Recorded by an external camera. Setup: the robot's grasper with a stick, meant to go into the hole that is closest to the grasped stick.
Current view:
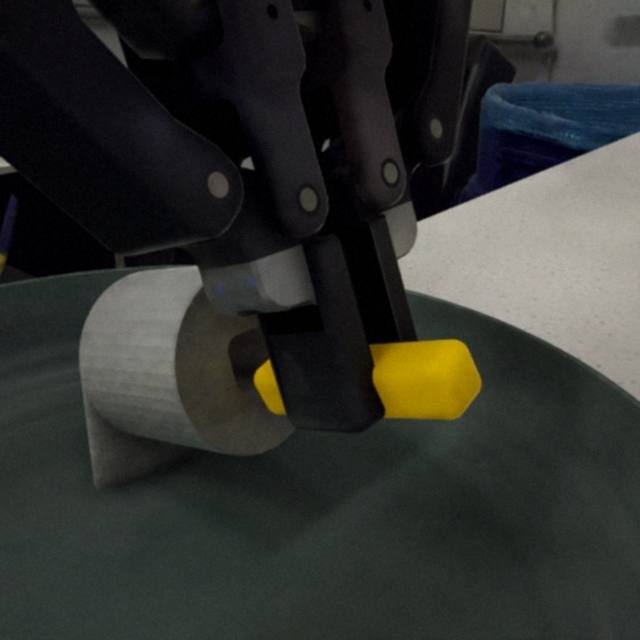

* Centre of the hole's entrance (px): [254, 358]
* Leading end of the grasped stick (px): [273, 382]
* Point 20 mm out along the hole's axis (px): [314, 362]
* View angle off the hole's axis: 41 degrees
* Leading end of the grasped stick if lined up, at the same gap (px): [276, 360]
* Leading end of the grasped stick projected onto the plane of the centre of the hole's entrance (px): [251, 380]
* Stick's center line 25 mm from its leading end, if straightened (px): [354, 389]
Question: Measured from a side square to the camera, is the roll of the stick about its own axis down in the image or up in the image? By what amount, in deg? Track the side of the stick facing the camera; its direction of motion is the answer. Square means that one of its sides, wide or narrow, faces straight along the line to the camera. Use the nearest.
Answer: 35 degrees down
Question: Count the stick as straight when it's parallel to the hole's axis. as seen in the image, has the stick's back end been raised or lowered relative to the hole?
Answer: it's been raised.
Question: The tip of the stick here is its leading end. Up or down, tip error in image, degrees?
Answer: Down 4°
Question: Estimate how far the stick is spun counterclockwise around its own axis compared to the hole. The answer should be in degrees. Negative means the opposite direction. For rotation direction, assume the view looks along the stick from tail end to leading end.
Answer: 14
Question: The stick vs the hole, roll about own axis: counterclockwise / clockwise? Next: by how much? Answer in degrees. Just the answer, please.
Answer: 14 degrees counterclockwise
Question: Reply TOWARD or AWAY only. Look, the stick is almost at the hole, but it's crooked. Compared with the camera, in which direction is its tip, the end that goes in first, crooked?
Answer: AWAY
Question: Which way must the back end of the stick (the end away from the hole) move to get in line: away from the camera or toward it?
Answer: Away from the camera
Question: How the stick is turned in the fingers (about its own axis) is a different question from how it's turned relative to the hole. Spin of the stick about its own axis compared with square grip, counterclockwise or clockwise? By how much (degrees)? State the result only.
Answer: 14 degrees counterclockwise
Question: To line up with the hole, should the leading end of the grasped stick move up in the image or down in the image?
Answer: Up
